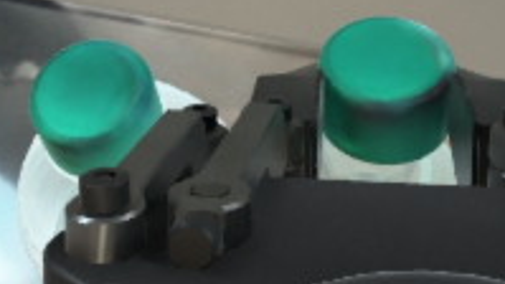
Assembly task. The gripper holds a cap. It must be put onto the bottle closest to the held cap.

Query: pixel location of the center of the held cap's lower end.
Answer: [383, 113]
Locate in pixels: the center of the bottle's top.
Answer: [366, 133]
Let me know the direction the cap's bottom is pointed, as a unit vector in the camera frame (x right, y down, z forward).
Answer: [0.01, 0.81, 0.58]
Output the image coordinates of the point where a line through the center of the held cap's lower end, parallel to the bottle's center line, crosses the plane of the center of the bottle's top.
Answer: [383, 126]
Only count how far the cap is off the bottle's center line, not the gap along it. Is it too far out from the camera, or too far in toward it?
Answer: Too far out from the camera, 2.1 mm.
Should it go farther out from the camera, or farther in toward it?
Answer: Farther in toward the camera, 2.1 mm.
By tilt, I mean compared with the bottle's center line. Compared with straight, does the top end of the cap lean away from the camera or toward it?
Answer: away
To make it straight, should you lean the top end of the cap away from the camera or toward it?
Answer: toward
